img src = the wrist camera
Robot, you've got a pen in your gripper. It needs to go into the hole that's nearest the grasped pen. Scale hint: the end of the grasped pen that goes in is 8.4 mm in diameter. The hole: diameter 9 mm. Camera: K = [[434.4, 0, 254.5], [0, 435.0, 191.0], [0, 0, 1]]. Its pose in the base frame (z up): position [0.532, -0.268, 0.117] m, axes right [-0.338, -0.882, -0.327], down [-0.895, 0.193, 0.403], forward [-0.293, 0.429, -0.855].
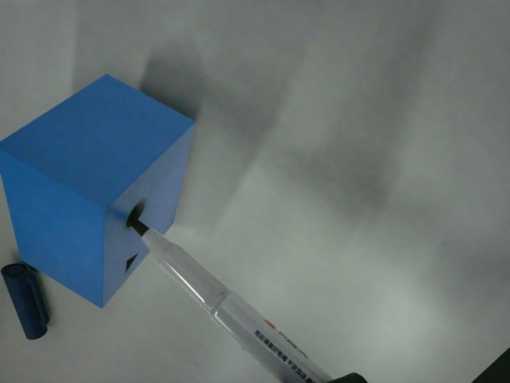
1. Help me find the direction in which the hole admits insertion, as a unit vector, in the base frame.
[0.69, 0.72, 0.00]
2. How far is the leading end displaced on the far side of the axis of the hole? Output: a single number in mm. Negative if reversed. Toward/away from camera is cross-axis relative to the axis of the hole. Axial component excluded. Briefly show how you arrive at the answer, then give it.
Leading end at (129,218), hole at (135,214)
Gap along the axis ≈ 0.2 mm
Pushed straight in, it lands at (129,218)
Its miss has a component of 3.3 px toward the camera
Scale that way ≈ 1.1 px/mm
Offset = 3.3 / 1.1 = 3.0 mm
So: -3.0
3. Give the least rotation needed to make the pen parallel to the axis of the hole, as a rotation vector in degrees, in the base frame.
[6, -5, 9]
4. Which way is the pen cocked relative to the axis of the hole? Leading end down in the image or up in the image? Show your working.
Leading end at (129,218)
50 mm back along its center line: (259,337)
If it were straight, that would be at (281,305)
The difference has a component of 38.7 px down in the image
At about 3.74 px/mm, that's 38.7 / 3.74 = 10.3 mm
Its back end leans asin(10.3 / 50) = 12° that way, so its leading end points up in the image
So: up
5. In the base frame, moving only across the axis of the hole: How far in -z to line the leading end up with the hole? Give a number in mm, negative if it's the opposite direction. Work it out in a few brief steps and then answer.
Move down in the image ≈ -1.8 mm, along [-0.54, 0.52, 0.66]
Move away from the camera ≈ 3.0 mm, along [-0.48, 0.46, -0.75]
z: -1.8 × 0.66 + 3.0 × -0.75 = -3.4 mm
So: 3.4
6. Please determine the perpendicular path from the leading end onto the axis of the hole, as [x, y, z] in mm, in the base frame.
[-0.5, 0.4, -3.4]
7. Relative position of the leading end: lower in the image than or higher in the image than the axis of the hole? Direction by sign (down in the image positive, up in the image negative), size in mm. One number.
1.8
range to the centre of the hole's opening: 13.4 cm
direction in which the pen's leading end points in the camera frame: [-0.75, -0.64, 0.14]
